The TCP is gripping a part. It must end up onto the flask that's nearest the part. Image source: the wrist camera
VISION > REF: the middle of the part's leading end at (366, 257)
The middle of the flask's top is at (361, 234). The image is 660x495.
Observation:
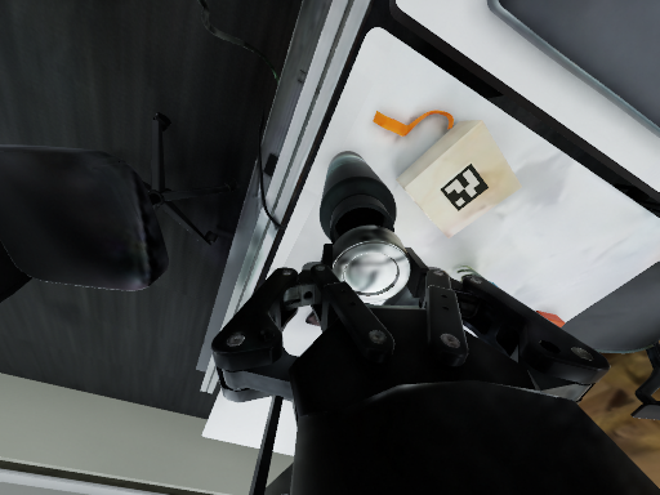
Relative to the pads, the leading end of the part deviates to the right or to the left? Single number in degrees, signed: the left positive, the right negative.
0
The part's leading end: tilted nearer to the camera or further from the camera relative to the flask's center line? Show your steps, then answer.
Leading end at (366, 257)
20 mm back along its center line: (370, 274)
If it were straight, that would be at (370, 272)
The difference has a component of 1.5 px further from the camera
At about 1.15 px/mm, that's 1.5 / 1.15 = 1.3 mm
Its back end leans asin(1.3 / 20) = 4° that way, so its leading end points nearer to the camera
So: nearer
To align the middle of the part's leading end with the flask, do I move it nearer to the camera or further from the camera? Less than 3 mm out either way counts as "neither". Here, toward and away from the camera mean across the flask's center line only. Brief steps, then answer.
Leading end at (366, 257), flask at (361, 234)
Gap along the axis ≈ 5.0 mm
Pushed straight on, it lands at (365, 254)
Its miss has a component of 20.0 px further from the camera
Scale that way ≈ 1.12 px/mm
Offset = 20.0 / 1.12 = 17.9 mm
So: nearer
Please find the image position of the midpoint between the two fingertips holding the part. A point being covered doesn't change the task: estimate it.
(365, 253)
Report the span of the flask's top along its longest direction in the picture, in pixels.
65
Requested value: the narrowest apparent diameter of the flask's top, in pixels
57
